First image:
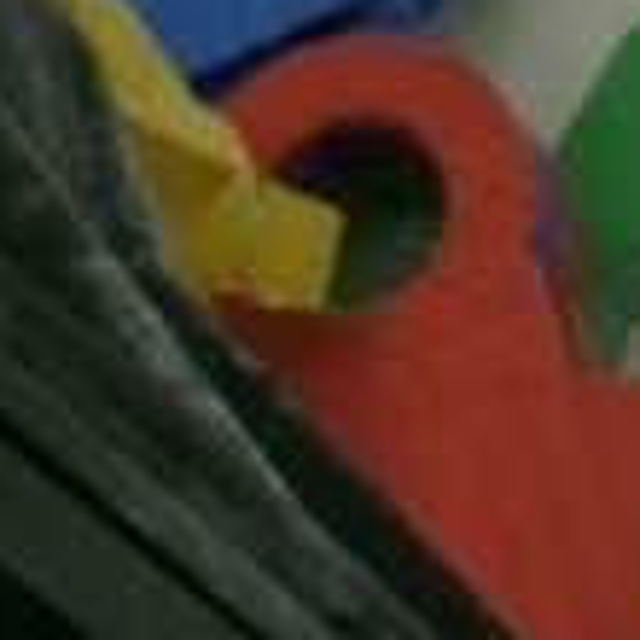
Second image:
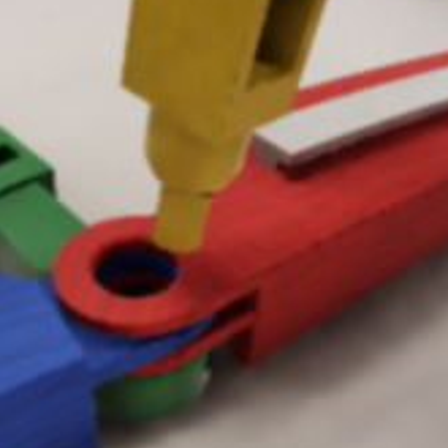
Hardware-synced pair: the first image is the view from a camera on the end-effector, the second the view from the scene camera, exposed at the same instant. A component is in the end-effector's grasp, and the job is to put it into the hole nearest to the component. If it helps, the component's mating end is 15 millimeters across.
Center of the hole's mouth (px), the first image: (347, 209)
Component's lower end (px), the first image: (272, 256)
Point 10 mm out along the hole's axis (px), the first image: (306, 171)
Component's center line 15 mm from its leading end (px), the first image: (188, 219)
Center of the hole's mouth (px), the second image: (135, 265)
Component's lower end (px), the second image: (176, 231)
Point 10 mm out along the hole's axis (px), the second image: (135, 228)
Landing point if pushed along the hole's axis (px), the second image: (174, 269)
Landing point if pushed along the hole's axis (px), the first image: (316, 292)
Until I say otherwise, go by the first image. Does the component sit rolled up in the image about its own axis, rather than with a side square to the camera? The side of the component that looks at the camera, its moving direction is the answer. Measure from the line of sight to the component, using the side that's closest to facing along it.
Yes
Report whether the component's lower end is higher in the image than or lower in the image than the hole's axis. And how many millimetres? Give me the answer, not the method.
Lower, 7.4 mm
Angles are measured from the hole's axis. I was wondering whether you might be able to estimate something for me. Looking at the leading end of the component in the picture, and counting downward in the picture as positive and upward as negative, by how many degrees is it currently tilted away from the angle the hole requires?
-6°
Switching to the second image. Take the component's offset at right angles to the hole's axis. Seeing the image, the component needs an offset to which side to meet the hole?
The left
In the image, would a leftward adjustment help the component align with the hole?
Yes
